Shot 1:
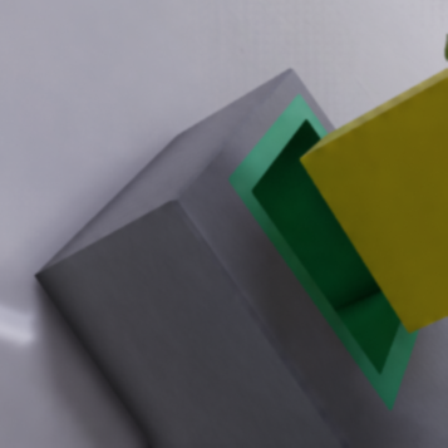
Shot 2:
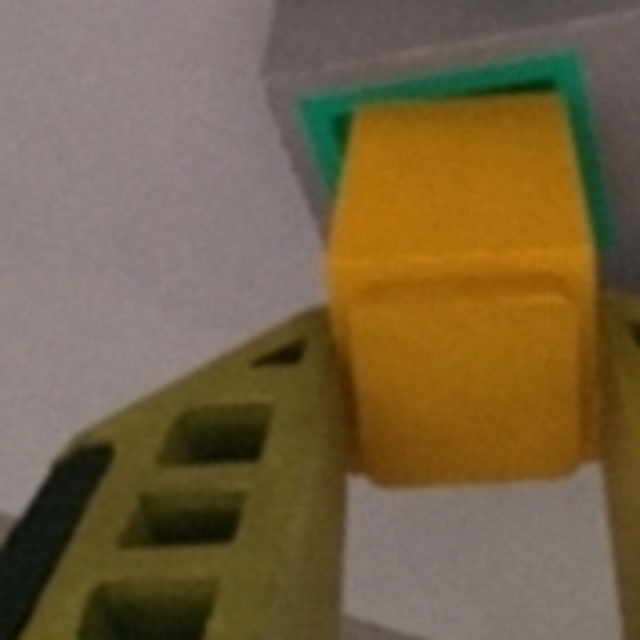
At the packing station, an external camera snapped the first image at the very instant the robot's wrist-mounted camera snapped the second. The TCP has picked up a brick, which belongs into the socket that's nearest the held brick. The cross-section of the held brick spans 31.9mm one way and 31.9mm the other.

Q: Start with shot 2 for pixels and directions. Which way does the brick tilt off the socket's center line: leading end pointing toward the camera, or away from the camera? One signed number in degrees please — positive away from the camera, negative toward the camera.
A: +12

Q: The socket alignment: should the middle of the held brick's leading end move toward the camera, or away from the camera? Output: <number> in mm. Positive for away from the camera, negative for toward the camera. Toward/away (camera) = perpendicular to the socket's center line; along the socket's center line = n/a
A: +1.9

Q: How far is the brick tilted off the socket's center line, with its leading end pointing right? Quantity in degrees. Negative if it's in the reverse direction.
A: +1

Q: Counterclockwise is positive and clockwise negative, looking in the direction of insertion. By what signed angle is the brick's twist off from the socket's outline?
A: -8°

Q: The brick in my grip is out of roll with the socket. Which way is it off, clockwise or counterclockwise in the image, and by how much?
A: Clockwise, by 8°.
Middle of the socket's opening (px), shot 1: x=340, y=236
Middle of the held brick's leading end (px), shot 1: x=362, y=226
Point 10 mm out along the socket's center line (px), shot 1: x=391, y=212
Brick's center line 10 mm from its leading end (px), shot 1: x=416, y=198
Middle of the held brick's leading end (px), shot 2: x=465, y=187
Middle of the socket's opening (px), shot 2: x=463, y=179
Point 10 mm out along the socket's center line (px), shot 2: x=465, y=227
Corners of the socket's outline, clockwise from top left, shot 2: x=328, y=116, x=554, y=76, x=587, y=237, x=383, y=270
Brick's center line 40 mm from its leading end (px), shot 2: x=467, y=377
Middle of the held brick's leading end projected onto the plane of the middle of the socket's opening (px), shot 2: x=464, y=170
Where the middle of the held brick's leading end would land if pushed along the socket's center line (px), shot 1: x=344, y=234

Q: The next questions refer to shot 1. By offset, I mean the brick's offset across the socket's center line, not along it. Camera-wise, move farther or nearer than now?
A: Nearer

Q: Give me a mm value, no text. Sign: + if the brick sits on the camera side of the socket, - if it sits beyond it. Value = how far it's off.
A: -1.9
